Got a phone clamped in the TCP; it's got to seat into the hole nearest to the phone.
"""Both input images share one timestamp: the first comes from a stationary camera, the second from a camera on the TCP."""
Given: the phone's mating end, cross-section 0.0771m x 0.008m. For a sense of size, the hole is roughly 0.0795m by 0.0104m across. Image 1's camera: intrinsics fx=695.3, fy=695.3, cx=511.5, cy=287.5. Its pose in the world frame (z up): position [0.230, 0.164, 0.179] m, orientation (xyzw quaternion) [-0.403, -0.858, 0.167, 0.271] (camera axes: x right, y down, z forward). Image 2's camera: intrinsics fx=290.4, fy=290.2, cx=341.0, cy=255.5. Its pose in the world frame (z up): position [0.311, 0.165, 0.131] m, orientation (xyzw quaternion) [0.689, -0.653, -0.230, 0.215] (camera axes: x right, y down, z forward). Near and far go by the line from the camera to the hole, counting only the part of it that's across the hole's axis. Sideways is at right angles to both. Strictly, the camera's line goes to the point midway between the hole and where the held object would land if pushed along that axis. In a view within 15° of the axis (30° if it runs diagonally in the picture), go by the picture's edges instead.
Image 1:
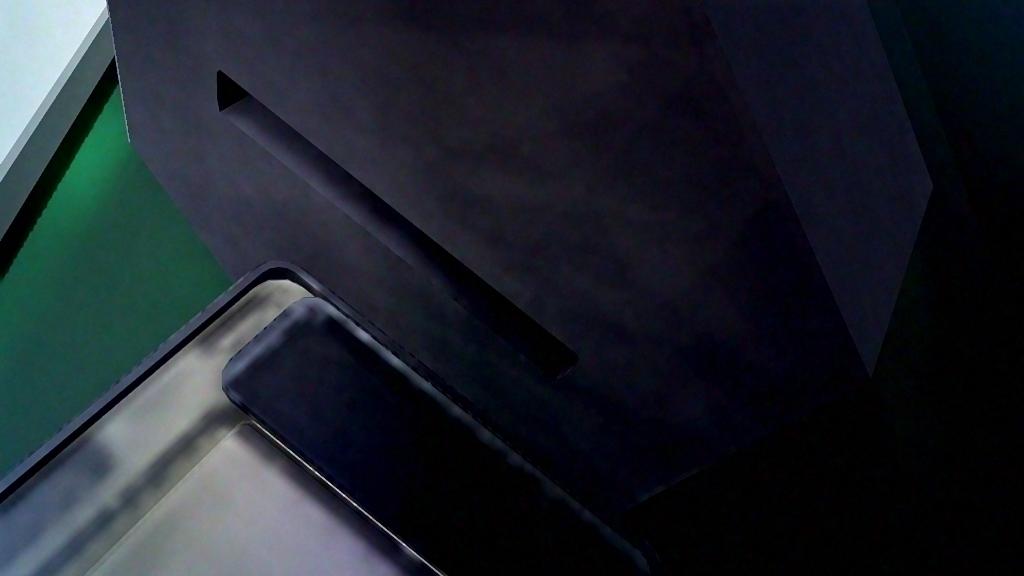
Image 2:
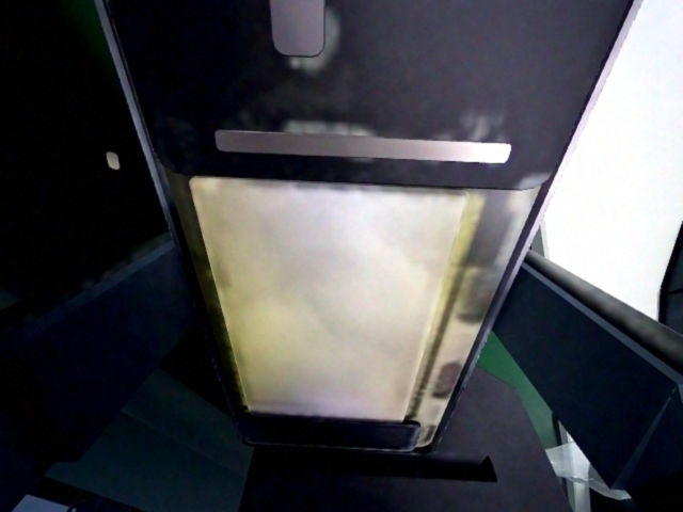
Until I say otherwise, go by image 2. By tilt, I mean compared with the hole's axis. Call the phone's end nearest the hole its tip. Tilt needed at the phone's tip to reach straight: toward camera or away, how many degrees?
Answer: Away, 2.8°
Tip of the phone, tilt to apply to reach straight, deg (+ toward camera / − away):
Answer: -2.8°
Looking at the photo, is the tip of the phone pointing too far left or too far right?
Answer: It's pointing too far right.
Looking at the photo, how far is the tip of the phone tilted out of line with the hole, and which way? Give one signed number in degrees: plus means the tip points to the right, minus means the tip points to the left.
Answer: 1.5°
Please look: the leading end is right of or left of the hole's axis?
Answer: Left
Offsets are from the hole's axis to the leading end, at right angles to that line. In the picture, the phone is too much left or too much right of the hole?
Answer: Too much left
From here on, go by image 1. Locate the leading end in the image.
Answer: (466,408)
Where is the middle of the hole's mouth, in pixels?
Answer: (389,227)
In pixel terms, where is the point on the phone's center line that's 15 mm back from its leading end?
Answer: (406,483)
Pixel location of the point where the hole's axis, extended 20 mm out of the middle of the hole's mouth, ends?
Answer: (308,297)
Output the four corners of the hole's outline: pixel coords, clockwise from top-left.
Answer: (216,67), (581,358), (557,383), (217,110)
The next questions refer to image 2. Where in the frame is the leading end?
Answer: (337,441)
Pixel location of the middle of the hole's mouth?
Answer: (403,462)
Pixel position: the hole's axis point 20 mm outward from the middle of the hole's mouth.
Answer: (412,444)
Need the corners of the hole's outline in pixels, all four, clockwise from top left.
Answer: (315,444), (489,454), (498,482), (312,471)
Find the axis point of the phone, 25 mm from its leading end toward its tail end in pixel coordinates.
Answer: (339,407)
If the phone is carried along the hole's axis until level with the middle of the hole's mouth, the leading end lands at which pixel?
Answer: (335,457)
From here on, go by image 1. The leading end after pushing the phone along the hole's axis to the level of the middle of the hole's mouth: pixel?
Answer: (523,336)
